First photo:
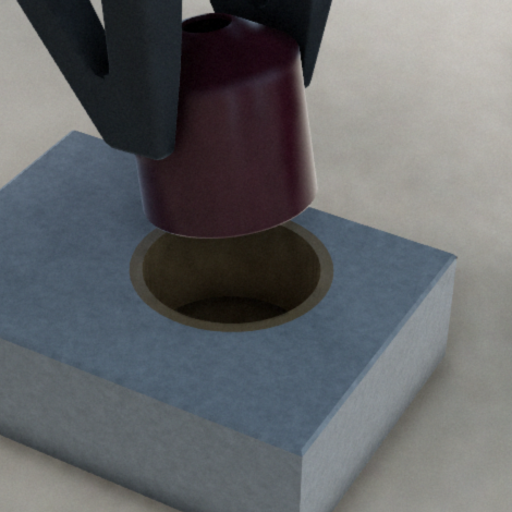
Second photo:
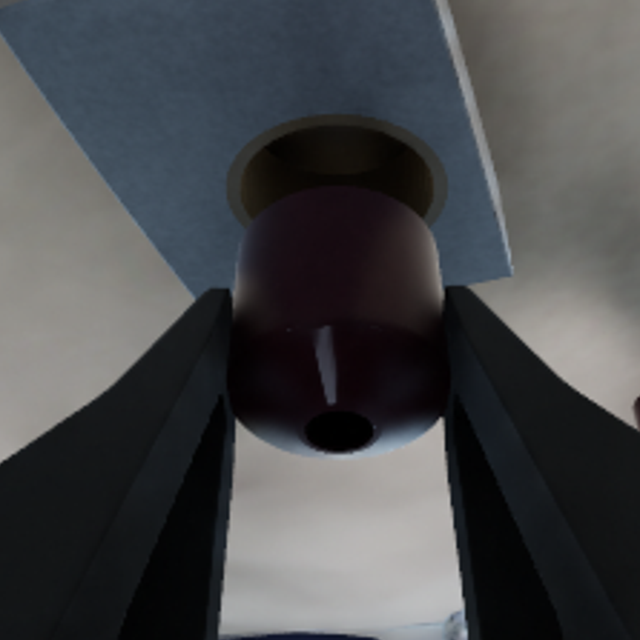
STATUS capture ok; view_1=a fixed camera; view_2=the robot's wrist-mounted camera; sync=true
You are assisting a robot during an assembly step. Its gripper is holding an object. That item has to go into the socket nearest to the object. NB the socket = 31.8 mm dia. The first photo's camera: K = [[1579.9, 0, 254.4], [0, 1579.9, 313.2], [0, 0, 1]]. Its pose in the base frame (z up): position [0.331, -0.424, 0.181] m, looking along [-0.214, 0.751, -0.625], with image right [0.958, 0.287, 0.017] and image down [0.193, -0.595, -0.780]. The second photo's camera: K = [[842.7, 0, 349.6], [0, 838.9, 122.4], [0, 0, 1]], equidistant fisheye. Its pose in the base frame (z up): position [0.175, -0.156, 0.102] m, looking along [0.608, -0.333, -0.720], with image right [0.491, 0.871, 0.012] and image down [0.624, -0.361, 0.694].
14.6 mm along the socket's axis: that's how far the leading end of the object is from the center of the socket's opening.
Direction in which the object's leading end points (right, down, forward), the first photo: [0.12, 0.86, 0.50]
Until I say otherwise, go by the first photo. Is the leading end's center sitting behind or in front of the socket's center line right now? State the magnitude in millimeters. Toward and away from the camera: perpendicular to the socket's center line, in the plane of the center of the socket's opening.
0 mm
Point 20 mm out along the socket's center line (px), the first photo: x=232, y=173
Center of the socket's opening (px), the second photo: x=337, y=194
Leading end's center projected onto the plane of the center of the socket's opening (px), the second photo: x=337, y=192
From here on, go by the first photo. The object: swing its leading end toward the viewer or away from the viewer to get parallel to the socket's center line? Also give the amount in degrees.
Away, 8.7°
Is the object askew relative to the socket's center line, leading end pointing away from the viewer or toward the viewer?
Toward
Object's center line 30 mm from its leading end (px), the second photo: x=339, y=420
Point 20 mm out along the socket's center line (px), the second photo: x=337, y=295
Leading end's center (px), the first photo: x=230, y=198
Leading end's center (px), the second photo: x=337, y=264
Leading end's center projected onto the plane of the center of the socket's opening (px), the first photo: x=229, y=265
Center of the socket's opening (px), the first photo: x=231, y=267
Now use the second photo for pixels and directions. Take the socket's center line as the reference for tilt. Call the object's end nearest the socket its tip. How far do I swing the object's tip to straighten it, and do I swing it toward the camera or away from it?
11.6°, toward the camera
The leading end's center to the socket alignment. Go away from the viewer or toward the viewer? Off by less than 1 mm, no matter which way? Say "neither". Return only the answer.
neither
